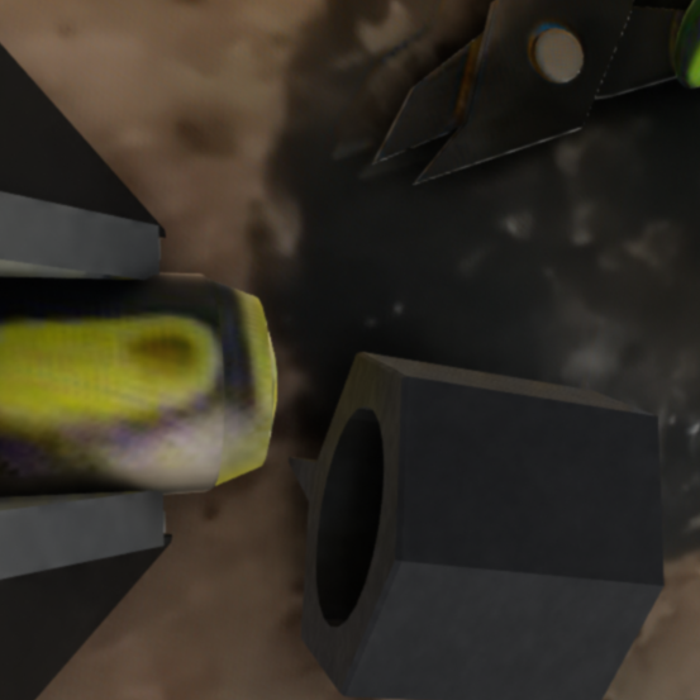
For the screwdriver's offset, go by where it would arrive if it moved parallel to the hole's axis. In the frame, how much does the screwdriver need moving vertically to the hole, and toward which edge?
13.7 mm, toward the bottom edge

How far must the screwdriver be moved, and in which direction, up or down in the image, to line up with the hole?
13.7 mm down

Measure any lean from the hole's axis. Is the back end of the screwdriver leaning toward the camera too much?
No

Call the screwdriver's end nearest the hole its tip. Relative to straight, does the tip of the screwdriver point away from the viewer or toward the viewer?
toward

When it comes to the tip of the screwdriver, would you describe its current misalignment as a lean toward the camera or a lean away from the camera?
Toward

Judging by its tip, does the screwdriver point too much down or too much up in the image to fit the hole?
up

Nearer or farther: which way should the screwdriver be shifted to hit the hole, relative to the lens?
Nearer

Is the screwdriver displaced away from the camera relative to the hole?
Yes

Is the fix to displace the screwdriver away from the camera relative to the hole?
No
